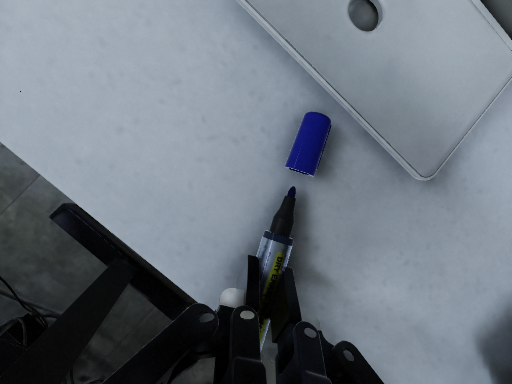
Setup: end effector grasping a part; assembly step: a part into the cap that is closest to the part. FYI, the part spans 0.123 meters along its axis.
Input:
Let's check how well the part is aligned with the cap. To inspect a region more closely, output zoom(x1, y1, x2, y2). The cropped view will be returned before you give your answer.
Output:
zoom(250, 130, 350, 230)
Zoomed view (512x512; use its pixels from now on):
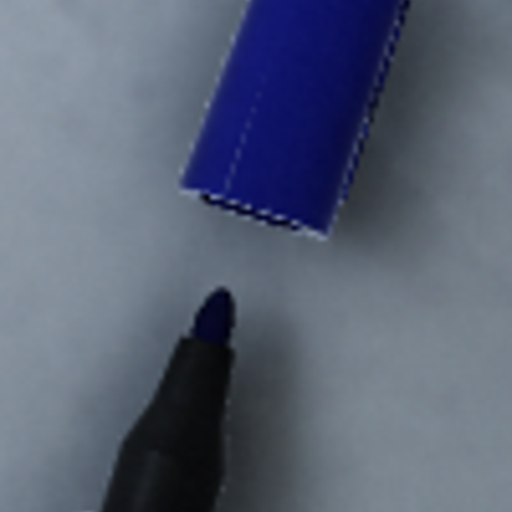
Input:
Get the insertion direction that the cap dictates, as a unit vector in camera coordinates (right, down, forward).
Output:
[0.32, -0.95, -0.05]
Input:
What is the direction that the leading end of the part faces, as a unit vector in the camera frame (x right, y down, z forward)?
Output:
[0.30, -0.95, 0.09]
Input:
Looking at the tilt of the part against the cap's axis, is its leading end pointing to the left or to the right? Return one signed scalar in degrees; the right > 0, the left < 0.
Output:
-2
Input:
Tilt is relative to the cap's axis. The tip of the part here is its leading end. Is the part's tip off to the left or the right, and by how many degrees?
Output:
The left, 2°
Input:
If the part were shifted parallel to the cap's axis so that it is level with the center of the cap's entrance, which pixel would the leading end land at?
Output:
(250, 214)
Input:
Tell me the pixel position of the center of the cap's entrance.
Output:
(251, 213)
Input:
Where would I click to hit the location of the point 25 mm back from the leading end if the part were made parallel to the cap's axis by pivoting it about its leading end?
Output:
(155, 486)
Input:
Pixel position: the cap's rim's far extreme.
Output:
(250, 217)
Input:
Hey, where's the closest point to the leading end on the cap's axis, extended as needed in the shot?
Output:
(225, 287)
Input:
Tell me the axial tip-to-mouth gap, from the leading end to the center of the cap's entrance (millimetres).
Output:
9.1 mm
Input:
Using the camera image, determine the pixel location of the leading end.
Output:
(225, 287)
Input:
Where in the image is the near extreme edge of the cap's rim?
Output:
(253, 209)
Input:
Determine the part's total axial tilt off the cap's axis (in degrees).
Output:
8°
